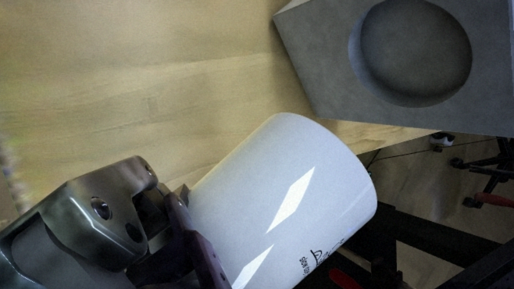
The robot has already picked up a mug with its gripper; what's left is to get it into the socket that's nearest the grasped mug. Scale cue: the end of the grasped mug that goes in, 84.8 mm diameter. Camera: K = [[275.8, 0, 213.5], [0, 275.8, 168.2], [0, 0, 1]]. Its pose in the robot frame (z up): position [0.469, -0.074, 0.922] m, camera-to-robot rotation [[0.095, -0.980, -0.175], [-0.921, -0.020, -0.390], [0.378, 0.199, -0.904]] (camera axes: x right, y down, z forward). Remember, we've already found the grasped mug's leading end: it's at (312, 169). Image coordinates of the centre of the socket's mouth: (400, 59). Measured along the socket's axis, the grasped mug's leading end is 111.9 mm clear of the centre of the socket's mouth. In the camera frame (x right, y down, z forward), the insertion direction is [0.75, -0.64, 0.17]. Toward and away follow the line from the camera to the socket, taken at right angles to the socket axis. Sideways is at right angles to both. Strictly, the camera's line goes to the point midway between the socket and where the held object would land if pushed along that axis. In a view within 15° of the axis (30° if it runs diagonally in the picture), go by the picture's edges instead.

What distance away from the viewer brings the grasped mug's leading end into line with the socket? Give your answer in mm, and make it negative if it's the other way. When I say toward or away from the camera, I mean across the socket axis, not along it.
7.3

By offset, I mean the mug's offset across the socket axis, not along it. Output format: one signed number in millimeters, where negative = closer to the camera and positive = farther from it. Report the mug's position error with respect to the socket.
-7.3

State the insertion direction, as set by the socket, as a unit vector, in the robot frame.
[0.67, -0.74, 0.00]

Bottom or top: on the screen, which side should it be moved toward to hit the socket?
top

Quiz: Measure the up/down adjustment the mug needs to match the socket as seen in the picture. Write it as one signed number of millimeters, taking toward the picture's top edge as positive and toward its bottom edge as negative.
+14.1 mm

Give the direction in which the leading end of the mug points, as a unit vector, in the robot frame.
[0.63, -0.78, -0.04]

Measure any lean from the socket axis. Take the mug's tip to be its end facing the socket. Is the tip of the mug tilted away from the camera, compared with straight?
Yes

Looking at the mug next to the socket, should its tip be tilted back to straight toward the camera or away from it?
Its tip should be tilted back toward the camera.

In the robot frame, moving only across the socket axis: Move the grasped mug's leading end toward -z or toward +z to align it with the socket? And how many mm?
-z, 14.1 mm

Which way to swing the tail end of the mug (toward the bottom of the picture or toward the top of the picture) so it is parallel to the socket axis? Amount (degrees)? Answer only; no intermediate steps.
Down, 1°

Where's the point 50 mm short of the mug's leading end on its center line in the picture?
(254, 221)

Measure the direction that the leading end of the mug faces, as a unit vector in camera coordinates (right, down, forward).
[0.76, -0.61, 0.22]

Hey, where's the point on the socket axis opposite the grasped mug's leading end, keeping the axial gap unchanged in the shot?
(293, 156)

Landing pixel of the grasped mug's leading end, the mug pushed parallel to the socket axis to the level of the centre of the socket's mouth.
(423, 65)
